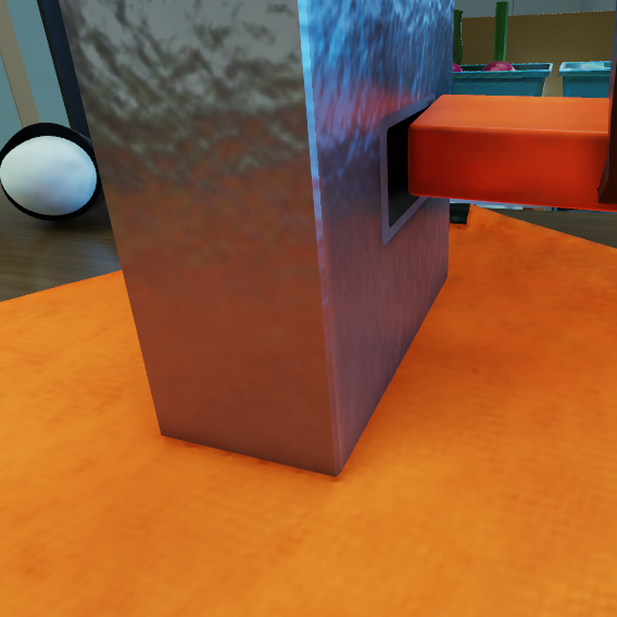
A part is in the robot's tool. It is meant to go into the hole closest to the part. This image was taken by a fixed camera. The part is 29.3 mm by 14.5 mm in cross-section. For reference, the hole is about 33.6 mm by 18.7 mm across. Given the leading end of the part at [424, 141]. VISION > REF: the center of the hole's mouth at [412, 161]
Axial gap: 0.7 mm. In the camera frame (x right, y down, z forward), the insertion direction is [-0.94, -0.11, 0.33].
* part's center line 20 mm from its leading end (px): [518, 146]
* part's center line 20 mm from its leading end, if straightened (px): [519, 143]
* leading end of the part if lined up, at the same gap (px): [415, 161]
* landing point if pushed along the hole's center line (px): [421, 141]
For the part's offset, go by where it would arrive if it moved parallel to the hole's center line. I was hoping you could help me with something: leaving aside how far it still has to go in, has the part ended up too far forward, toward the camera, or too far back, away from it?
back
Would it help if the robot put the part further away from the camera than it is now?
No
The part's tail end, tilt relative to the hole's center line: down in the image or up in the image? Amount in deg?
1° down
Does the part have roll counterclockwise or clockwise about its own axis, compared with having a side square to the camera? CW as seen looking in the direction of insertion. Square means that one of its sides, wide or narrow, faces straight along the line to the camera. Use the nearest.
counterclockwise
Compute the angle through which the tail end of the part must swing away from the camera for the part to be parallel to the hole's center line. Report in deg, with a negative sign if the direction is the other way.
-1
